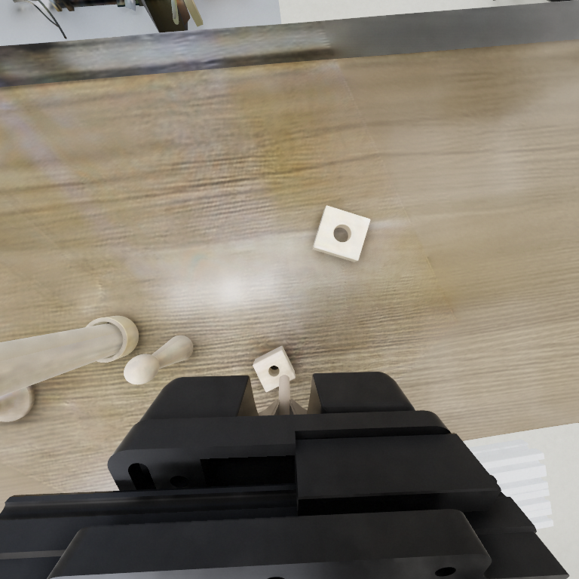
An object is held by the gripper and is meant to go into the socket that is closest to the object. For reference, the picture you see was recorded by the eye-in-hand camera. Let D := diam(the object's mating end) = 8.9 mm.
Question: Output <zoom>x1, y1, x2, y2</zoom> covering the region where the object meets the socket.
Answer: <zoom>220, 350, 320, 450</zoom>
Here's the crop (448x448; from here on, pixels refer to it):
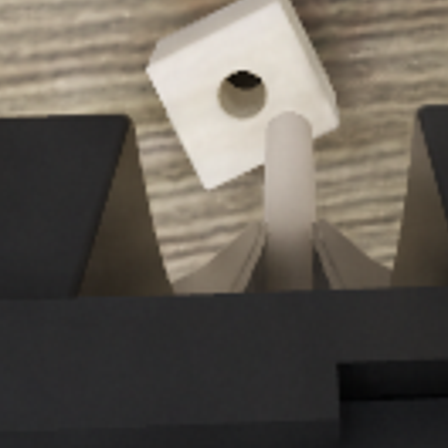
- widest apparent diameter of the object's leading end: 47 px
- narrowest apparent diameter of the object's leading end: 35 px
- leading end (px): (289, 128)
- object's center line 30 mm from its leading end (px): (288, 278)
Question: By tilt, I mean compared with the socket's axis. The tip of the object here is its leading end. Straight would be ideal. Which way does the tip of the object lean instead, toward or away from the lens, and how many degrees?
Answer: Toward the lens, 21.5°
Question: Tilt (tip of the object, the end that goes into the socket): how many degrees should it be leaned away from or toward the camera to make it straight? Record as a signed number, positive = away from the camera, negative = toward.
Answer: 21.5°
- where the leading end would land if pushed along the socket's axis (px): (288, 103)
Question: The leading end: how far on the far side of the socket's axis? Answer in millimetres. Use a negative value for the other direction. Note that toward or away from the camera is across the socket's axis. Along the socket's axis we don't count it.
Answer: +1.3
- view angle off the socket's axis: 22.6°
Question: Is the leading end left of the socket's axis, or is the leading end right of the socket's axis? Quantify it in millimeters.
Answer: right, 9.3 mm
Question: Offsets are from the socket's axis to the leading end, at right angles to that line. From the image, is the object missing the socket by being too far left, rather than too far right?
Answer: No
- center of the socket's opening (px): (242, 95)
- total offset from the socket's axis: 9.4 mm
